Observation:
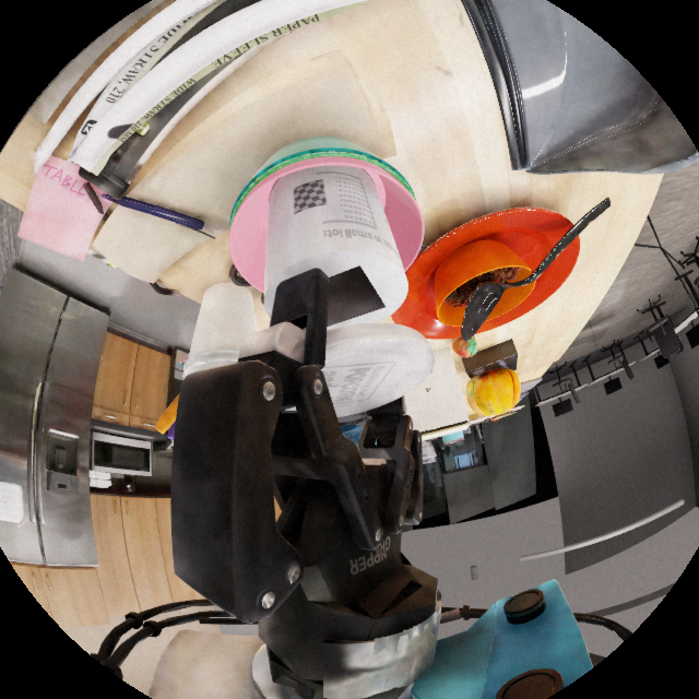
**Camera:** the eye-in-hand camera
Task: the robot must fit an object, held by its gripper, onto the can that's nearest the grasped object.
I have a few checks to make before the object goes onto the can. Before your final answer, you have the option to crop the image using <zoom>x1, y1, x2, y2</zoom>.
<zoom>180, 210, 480, 510</zoom>
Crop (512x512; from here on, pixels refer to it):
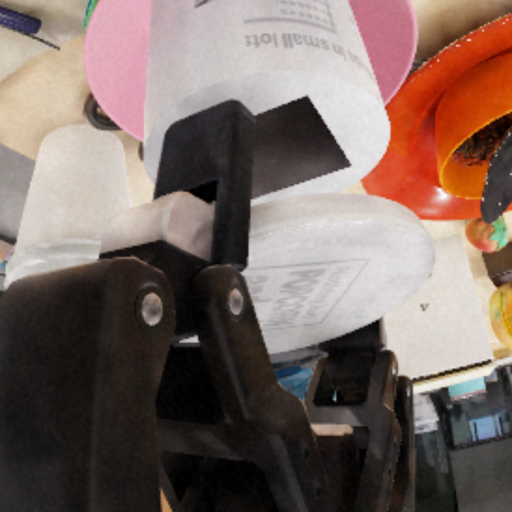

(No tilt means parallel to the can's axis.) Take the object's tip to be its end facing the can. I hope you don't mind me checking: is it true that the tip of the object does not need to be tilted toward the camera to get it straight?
No

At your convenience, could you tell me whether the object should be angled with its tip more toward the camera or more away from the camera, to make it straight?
Toward

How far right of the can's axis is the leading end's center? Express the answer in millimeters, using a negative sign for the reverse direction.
-0.6
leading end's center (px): [286, 281]
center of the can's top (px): [268, 158]
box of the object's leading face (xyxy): [139, 191, 425, 336]
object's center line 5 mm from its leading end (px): [291, 298]
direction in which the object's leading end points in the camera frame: [-0.22, -0.84, 0.50]
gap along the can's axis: 38.5 mm
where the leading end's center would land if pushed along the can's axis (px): [267, 161]
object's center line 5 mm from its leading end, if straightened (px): [289, 299]
